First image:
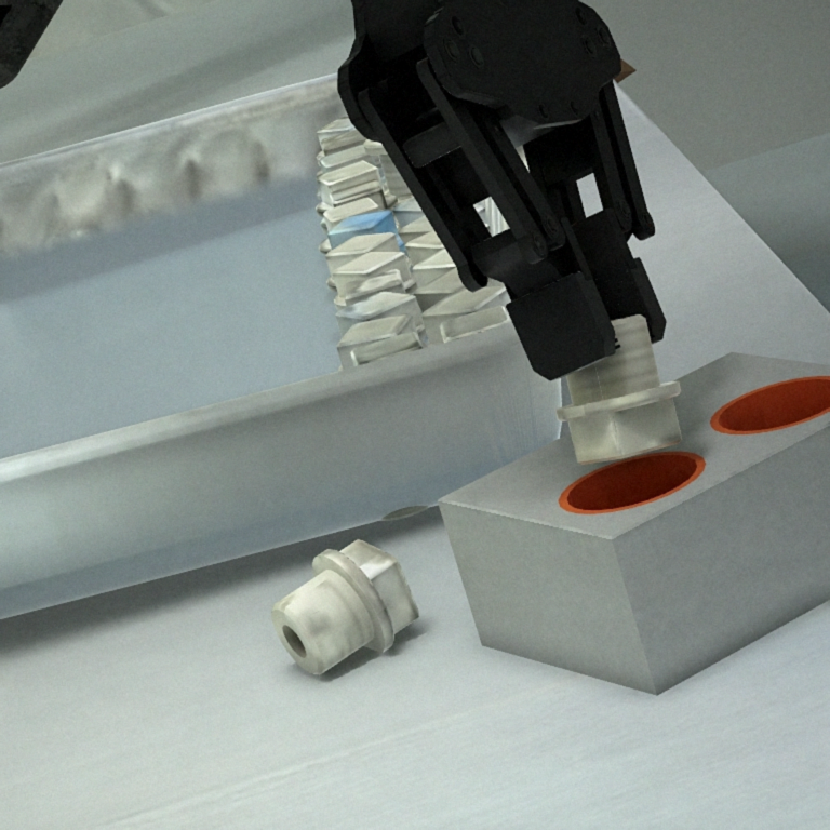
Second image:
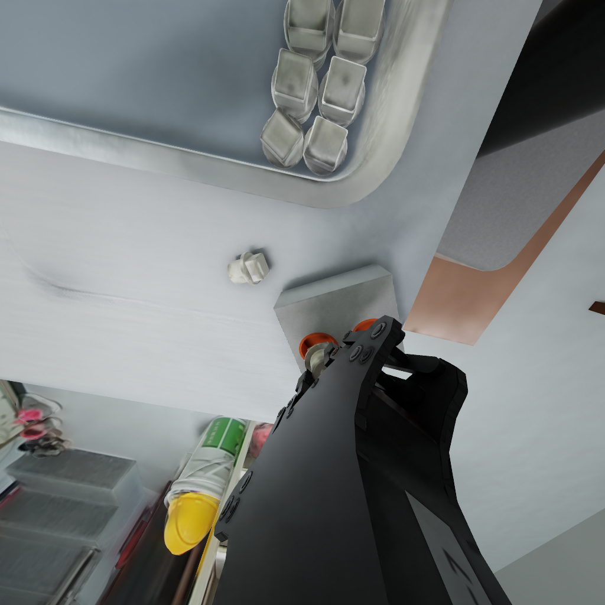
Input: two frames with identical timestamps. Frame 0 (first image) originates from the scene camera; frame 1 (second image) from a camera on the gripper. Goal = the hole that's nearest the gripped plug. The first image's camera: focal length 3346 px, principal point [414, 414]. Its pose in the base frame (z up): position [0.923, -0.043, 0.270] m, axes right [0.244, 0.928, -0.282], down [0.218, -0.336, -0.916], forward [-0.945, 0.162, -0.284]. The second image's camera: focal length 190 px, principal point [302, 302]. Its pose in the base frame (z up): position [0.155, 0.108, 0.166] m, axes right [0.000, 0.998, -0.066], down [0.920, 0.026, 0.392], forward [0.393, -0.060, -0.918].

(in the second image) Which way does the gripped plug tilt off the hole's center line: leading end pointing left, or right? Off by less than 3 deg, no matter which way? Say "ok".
left
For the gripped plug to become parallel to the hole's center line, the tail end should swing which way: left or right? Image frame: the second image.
left
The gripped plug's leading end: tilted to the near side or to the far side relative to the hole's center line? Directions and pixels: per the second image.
far side
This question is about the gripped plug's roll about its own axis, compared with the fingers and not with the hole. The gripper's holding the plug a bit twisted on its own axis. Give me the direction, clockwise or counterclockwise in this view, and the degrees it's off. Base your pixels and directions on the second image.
Clockwise, 30°
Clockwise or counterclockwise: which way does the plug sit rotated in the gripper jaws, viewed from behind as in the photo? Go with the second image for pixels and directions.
Clockwise
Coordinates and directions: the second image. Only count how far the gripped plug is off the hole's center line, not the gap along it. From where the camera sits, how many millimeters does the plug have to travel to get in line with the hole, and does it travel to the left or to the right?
1.6 mm, to the left
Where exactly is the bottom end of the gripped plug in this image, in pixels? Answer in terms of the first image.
[630, 453]
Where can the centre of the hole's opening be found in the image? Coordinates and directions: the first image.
[631, 482]
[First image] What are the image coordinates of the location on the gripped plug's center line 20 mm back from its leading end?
[609, 364]
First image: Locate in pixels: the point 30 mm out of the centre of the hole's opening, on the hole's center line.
[594, 354]
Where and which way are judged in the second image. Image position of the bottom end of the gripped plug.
[321, 354]
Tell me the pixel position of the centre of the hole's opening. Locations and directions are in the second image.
[318, 349]
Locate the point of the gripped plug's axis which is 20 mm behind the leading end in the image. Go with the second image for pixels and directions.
[325, 366]
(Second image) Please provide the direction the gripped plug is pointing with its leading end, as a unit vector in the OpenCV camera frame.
[-0.05, -0.16, 0.99]
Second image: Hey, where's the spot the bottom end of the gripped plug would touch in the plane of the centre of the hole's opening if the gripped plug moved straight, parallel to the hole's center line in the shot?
[320, 349]
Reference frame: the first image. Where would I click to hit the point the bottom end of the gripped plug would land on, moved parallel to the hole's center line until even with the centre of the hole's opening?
[637, 479]
